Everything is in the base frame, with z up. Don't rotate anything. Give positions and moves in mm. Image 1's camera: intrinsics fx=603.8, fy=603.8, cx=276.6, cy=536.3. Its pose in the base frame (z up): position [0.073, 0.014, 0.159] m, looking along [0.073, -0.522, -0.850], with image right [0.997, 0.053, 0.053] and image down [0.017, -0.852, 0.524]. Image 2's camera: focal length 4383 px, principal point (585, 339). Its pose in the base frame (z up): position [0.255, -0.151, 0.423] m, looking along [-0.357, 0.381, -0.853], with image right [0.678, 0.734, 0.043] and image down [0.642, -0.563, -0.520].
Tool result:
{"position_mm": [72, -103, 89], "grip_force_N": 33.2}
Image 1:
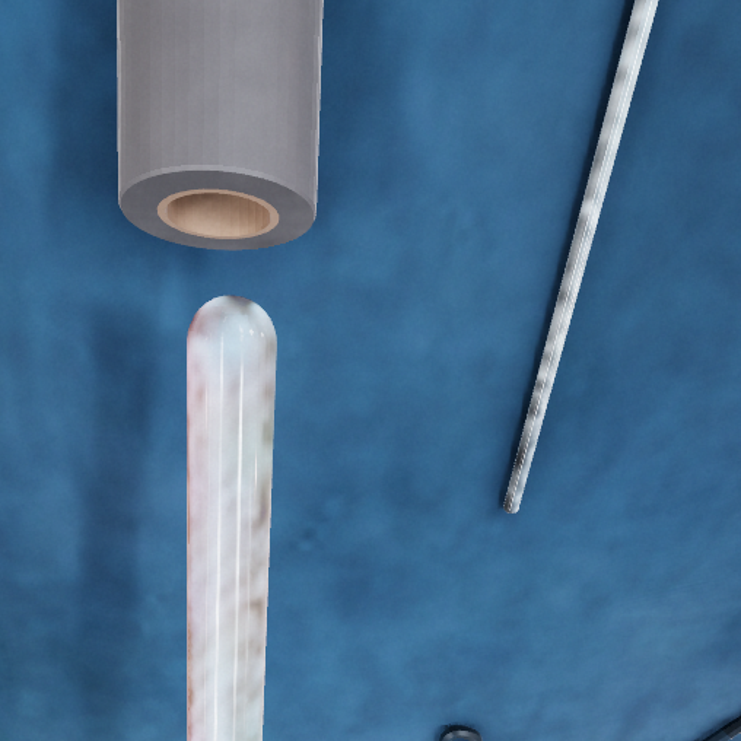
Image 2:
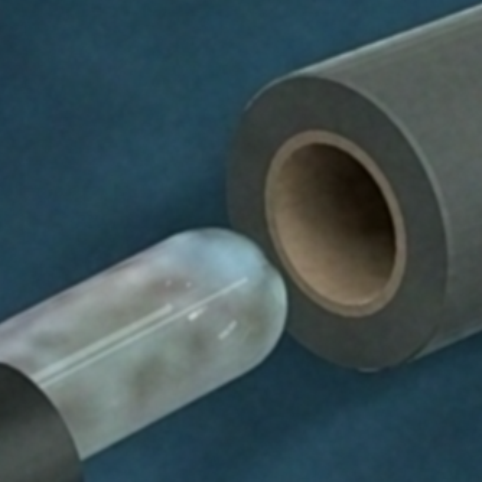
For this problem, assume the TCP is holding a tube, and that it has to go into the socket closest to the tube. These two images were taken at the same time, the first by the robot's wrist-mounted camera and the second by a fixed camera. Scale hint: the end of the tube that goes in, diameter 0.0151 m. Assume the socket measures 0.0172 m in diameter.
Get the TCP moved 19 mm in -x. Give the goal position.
[53, -103, 89]
